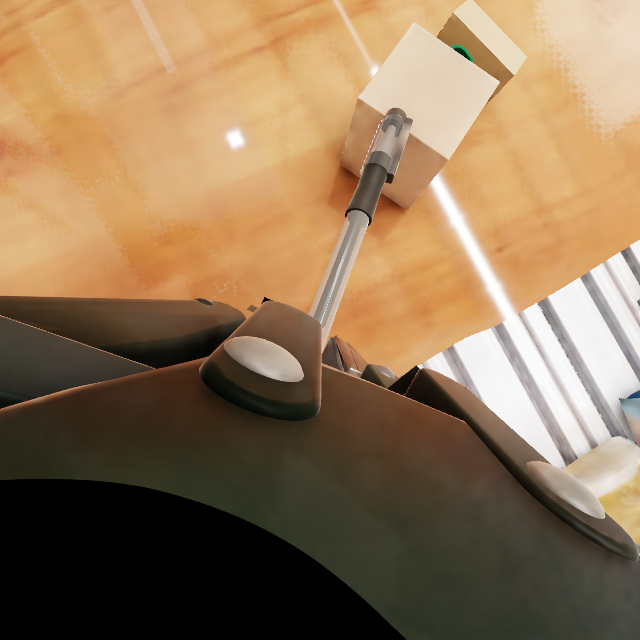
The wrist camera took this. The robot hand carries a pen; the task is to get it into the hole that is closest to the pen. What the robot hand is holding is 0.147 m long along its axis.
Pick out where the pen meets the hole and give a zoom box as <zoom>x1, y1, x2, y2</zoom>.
<zoom>300, 0, 580, 280</zoom>
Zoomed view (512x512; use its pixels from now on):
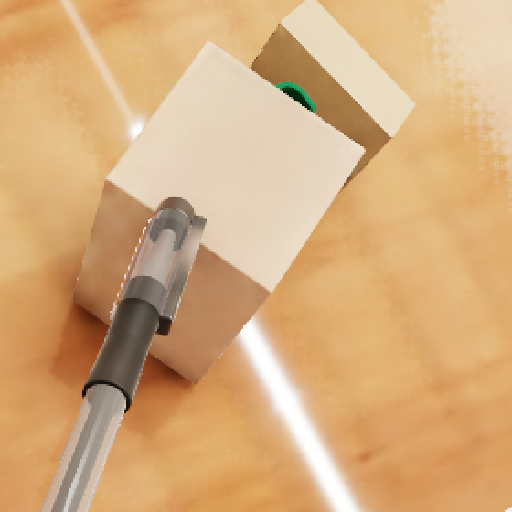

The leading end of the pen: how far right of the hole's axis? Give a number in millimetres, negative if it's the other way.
3.2

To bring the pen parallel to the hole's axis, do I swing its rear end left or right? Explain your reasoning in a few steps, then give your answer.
Leading end at (179, 217)
50 mm back along its center line: (130, 350)
If it were straight, that would be at (91, 309)
The difference has a component of 41.5 px right
At about 4.04 px/mm, that's 41.5 / 4.04 = 10.3 mm
Its rear end leans asin(10.3 / 50) = 12° that way, so its leading end points left
Final answer: Left

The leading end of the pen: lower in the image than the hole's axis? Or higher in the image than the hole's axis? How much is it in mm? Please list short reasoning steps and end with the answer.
Leading end at (179, 217), hole at (287, 111)
Gap along the axis ≈ 104.6 mm
Pushed straight in, it lands at (303, 88)
Its miss has a component of 25.5 px up in the image
Scale that way ≈ 3.49 px/mm
Offset = 25.5 / 3.49 = 7.3 mm
Final answer: 7.3 mm higher

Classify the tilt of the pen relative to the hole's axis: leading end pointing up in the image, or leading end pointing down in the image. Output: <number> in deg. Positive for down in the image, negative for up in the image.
-9

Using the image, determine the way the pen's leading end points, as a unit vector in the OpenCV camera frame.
[0.32, -0.86, 0.40]

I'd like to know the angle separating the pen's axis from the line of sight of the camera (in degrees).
35
